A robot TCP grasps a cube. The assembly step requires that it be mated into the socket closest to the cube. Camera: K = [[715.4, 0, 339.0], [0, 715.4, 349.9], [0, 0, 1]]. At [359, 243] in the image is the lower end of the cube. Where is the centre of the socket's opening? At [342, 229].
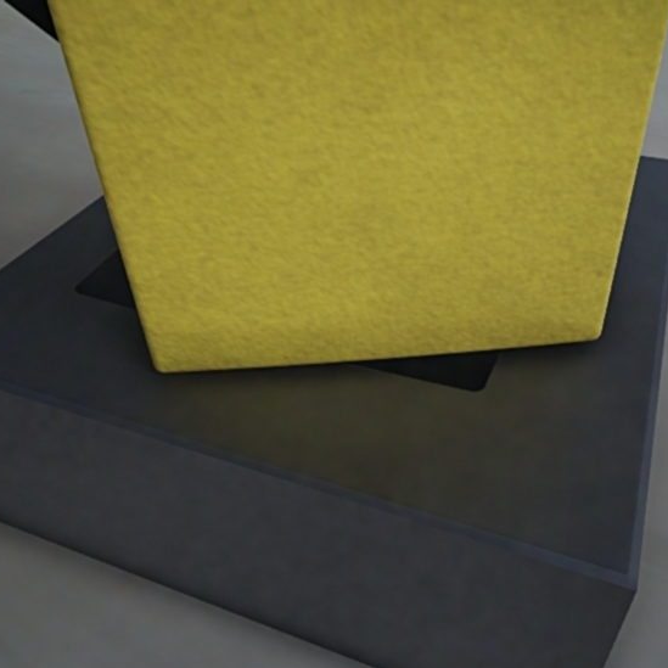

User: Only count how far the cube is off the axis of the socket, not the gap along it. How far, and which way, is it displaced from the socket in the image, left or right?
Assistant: 2.9 mm right
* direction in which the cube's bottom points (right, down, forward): [0.04, 0.77, 0.64]
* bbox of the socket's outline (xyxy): [64, 131, 569, 399]
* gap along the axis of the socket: 0.7 mm
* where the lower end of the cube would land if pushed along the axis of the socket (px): [360, 247]
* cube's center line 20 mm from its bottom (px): [357, 128]
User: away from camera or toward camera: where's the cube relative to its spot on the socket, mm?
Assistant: toward camera, 6.1 mm
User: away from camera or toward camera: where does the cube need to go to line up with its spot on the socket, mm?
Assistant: away from camera, 6.1 mm
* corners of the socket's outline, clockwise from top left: [64, 292], [259, 131], [569, 177], [487, 399]
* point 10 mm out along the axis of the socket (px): [341, 175]
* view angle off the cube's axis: 59 deg
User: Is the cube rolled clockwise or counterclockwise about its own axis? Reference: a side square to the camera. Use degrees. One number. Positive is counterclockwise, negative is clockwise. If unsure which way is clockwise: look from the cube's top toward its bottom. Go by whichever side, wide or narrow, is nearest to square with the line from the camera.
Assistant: 4
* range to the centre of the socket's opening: 12.6 cm
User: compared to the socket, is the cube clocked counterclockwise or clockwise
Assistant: counterclockwise
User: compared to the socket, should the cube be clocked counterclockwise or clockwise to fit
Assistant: clockwise
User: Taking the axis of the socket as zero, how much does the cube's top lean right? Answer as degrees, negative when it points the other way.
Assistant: -1
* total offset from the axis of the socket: 6.8 mm
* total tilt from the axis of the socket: 1 deg
